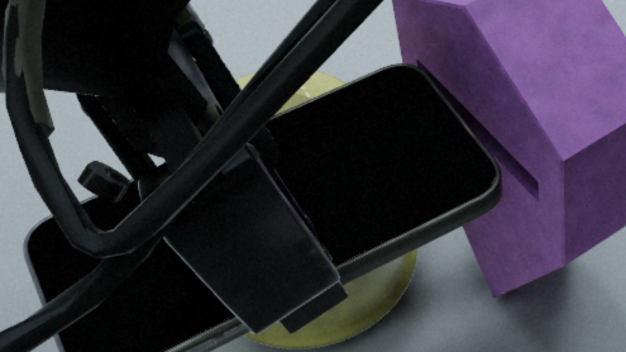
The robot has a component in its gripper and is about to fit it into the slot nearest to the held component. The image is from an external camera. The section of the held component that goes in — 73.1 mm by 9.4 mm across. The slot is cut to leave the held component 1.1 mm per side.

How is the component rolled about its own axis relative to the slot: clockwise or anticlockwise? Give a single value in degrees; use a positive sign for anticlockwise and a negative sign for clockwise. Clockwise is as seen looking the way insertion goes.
2
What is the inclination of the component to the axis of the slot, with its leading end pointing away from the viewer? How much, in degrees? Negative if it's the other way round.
-3
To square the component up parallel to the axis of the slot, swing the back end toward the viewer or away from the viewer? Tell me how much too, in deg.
Toward, 3°
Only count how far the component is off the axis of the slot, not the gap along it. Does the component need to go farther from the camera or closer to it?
Farther from the camera, by 13.5 mm.
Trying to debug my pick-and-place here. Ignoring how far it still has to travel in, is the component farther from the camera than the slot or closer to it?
Closer
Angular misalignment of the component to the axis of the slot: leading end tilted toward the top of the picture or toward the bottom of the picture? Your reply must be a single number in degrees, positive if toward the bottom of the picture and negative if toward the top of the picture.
5
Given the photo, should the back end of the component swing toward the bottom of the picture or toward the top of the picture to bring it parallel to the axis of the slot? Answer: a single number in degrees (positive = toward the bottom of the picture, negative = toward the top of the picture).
5
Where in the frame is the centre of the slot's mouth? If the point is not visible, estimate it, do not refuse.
(475, 127)
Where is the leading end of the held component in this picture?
(461, 123)
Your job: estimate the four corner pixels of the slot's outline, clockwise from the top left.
(416, 58), (538, 182), (539, 202), (419, 79)
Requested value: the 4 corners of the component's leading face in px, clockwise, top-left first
(420, 63), (505, 170), (506, 188), (422, 81)
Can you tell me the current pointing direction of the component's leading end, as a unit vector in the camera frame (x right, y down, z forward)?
[0.87, -0.42, 0.28]
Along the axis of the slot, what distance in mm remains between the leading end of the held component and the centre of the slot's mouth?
8.4 mm
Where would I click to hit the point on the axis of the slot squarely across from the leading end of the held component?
(456, 138)
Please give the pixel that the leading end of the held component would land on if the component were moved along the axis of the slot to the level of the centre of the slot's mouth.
(481, 112)
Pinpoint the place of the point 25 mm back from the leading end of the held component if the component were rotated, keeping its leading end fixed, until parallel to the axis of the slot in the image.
(401, 158)
